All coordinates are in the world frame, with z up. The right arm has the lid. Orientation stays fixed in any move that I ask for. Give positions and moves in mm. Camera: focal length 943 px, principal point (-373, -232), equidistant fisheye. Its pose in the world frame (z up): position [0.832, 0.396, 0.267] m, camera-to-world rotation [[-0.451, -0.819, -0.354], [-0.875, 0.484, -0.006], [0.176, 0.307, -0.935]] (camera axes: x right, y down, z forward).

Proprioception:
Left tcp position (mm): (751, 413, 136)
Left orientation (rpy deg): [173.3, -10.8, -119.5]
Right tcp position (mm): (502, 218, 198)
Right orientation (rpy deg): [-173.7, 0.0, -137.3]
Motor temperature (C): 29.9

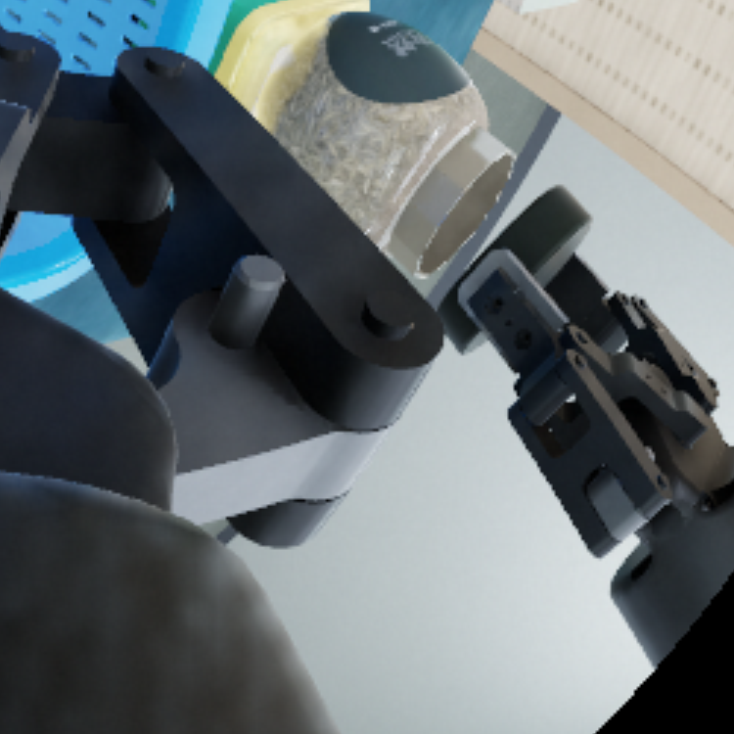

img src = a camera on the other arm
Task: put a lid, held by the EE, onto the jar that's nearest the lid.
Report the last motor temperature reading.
29.9 C
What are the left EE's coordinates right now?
(751, 413, 136)
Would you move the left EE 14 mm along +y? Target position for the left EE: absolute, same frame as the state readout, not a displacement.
(751, 427, 136)
